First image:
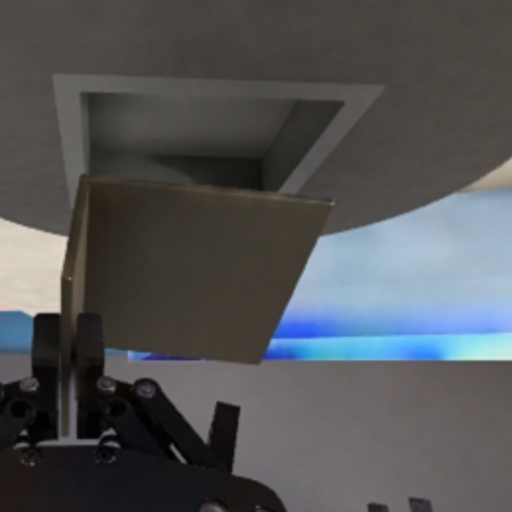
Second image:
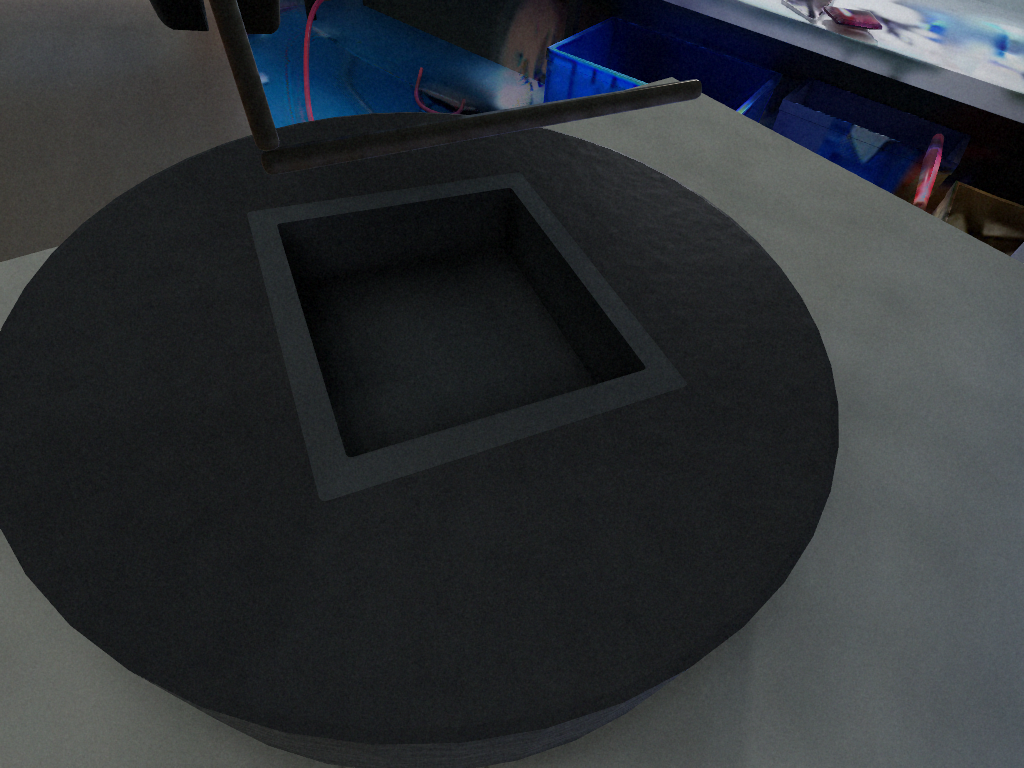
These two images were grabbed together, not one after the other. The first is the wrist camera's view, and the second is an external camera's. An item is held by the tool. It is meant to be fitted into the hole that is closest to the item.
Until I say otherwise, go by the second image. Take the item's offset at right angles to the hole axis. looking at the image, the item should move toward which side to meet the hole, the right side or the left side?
the right side

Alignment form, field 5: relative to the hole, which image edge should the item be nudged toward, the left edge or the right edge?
Right edge

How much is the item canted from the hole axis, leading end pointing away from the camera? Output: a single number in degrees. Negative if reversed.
-25

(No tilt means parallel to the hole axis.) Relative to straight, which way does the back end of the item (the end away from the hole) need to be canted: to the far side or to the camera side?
Camera side

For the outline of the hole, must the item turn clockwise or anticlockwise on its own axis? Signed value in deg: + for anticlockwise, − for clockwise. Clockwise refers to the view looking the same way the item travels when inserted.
1
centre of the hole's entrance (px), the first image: [189, 162]
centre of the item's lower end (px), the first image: [183, 279]
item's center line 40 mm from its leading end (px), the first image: [184, 386]
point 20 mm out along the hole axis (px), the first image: [189, 216]
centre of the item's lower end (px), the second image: [439, 136]
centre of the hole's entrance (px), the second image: [448, 291]
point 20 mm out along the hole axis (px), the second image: [449, 227]
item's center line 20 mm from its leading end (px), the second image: [418, 25]
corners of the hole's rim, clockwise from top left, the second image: [276, 223], [510, 187], [647, 368], [347, 458]
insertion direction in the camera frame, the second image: [-0.10, 0.63, 0.77]
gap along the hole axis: 42.4 mm
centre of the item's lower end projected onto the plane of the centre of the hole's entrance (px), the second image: [440, 291]
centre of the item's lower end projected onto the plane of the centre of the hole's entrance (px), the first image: [183, 161]
